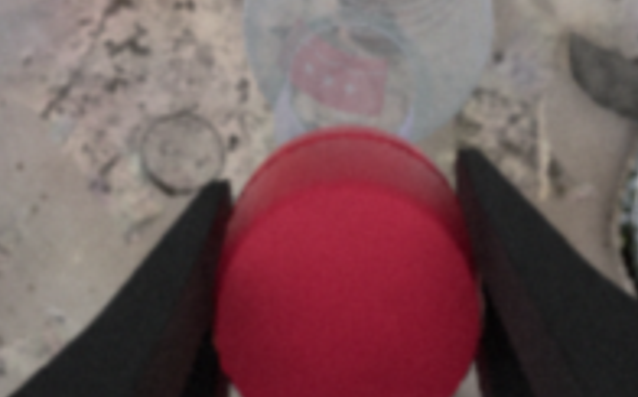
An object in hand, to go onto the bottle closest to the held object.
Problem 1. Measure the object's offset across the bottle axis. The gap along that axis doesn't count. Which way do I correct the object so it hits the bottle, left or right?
left
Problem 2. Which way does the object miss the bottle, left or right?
right
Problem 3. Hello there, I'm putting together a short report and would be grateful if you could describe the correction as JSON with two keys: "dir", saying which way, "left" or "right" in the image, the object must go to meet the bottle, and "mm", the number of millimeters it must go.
{"dir": "left", "mm": 4.3}
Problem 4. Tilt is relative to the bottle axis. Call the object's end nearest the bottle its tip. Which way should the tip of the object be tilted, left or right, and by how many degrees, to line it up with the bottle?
Right, 5 degrees
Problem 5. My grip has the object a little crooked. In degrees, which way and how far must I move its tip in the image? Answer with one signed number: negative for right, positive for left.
-5°
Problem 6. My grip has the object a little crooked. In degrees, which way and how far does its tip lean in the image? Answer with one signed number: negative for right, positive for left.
5°
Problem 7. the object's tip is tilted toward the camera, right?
no
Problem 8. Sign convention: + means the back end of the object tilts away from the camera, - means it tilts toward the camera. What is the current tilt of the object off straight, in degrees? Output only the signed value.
-7
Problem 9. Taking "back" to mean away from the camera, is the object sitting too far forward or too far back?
too far forward
